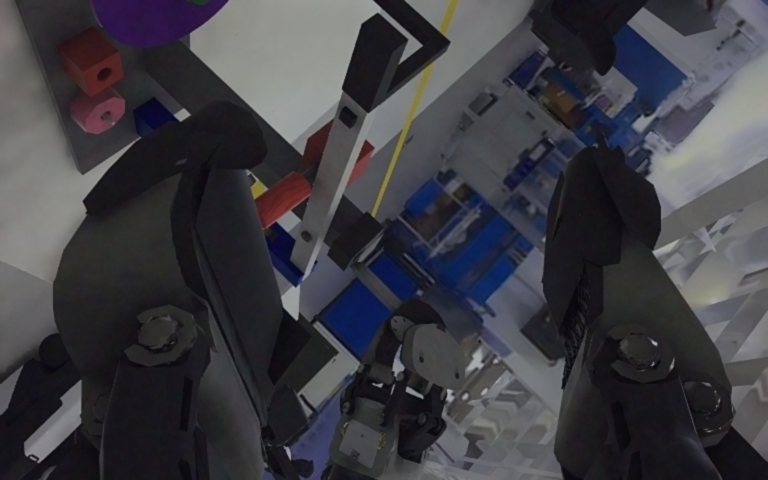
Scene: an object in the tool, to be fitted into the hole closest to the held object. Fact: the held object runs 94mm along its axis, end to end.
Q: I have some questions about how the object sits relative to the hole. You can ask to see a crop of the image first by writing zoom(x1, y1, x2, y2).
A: zoom(300, 210, 400, 310)
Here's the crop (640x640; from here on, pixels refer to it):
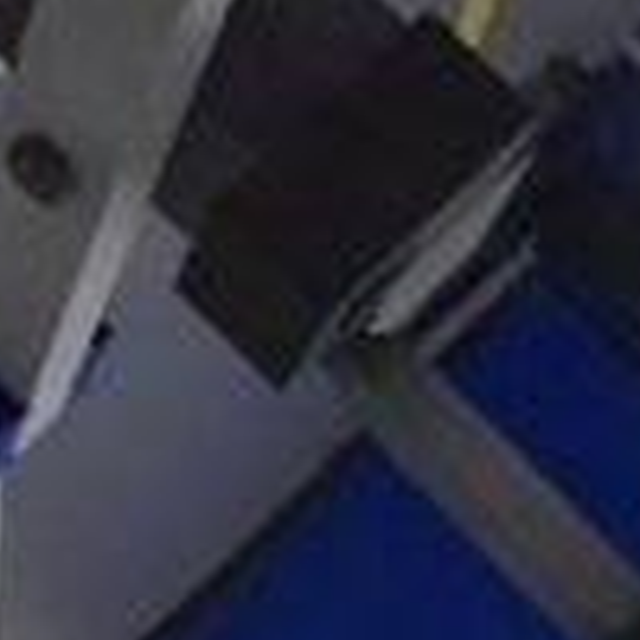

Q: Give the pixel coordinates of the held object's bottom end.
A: (349, 348)

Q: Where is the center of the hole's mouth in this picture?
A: (377, 286)

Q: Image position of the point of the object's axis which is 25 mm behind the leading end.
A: (487, 486)

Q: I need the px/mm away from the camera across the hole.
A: 0.8

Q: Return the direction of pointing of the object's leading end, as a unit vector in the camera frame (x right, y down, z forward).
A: [-0.71, -0.70, 0.12]

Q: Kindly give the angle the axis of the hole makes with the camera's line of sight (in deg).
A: 84

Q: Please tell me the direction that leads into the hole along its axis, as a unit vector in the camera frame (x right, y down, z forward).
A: [-0.72, -0.68, 0.09]

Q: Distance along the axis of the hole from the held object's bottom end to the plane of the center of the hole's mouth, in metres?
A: 0.0024 m

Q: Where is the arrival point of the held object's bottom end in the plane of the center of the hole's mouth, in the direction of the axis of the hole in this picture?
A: (335, 335)

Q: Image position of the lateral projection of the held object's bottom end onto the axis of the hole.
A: (391, 299)

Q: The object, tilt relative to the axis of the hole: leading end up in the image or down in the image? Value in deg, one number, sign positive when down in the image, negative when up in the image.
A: -1

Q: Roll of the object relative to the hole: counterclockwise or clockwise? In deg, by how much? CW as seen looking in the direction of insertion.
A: Can't tell exactly from this view: probably between 32 deg clockwise and 11 deg counterclockwise. A closer look or another angle would help.

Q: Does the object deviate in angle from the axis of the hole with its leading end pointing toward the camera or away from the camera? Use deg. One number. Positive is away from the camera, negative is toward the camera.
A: +1

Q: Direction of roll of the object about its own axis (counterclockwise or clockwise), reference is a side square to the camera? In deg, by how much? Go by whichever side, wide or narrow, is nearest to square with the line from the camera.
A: Hard to tell from this view: somewhere between 57 deg clockwise and 14 deg clockwise. I'd look again from closer, or from another side.
